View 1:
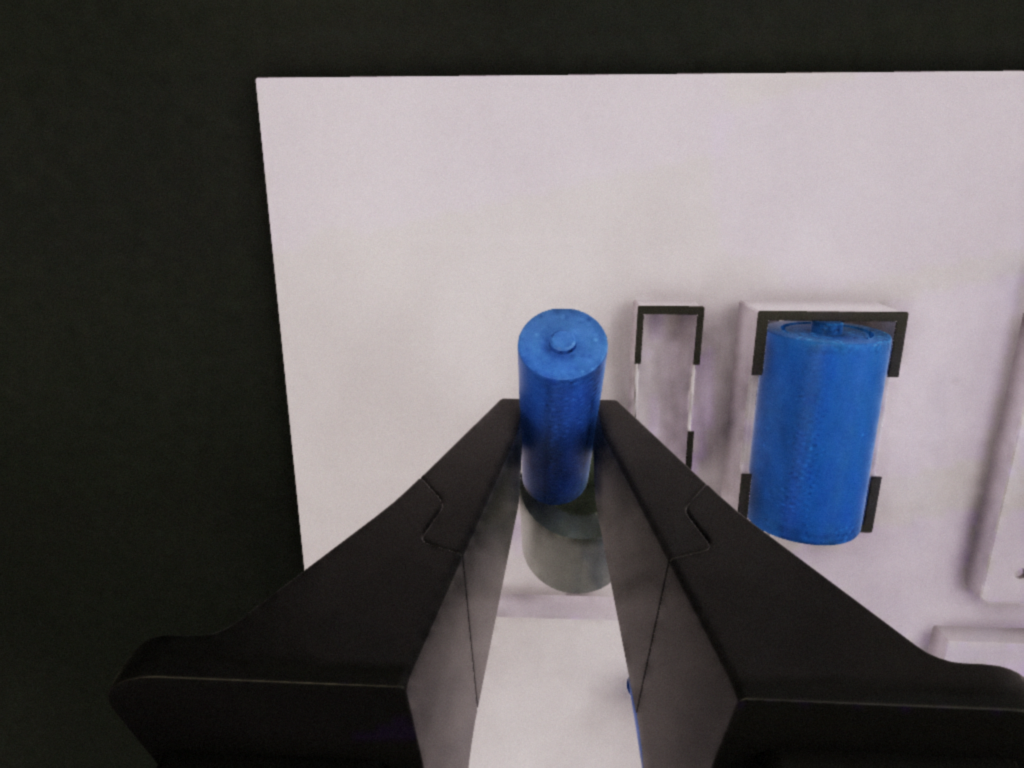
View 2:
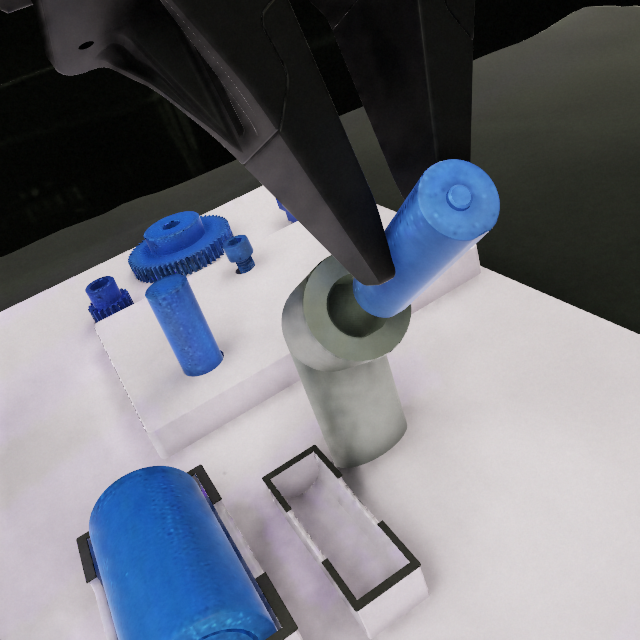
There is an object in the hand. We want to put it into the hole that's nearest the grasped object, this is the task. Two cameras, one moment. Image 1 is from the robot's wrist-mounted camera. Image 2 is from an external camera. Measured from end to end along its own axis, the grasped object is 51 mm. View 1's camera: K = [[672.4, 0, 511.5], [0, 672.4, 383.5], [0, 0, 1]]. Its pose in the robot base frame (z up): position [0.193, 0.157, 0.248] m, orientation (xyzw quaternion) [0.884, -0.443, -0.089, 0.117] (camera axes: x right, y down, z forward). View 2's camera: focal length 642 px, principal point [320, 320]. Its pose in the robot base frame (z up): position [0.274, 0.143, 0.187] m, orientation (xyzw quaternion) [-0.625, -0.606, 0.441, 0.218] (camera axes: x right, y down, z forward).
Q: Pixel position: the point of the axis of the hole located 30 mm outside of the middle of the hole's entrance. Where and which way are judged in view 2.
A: [402, 277]
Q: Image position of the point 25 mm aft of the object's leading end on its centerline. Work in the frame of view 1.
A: [557, 419]
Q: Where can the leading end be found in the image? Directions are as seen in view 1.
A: [554, 476]
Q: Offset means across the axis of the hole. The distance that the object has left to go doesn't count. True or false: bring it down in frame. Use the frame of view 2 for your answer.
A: True
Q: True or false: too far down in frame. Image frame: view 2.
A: False
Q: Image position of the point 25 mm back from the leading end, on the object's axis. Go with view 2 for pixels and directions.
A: [414, 251]
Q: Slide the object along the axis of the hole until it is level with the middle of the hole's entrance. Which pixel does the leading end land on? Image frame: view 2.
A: [376, 292]
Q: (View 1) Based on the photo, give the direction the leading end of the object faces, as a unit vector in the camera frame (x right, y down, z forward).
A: [0.03, 0.55, 0.84]
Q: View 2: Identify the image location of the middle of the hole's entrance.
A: [358, 304]
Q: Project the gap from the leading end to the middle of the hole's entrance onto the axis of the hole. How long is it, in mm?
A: 4.1 mm
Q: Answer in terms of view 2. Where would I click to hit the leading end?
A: [382, 288]
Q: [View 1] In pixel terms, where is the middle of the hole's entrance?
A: [579, 484]
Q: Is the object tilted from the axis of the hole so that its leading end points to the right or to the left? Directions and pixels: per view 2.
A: right
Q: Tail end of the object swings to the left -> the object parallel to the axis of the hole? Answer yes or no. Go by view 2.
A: no
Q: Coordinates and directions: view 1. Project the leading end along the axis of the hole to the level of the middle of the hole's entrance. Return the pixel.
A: [554, 485]
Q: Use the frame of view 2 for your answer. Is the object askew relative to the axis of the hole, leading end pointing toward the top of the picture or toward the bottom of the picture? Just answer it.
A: down
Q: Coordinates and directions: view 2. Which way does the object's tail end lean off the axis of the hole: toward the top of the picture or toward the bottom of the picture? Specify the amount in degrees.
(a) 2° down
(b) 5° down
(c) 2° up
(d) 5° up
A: d
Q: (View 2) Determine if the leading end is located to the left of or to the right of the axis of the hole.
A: right
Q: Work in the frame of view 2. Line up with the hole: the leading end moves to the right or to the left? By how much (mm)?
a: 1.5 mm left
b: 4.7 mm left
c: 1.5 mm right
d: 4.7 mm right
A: b
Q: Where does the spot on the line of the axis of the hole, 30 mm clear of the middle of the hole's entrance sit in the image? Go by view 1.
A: [586, 403]
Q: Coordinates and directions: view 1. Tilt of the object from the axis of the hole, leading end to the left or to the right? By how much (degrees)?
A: 1° left
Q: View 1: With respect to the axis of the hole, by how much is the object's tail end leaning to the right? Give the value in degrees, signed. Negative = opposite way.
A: +1
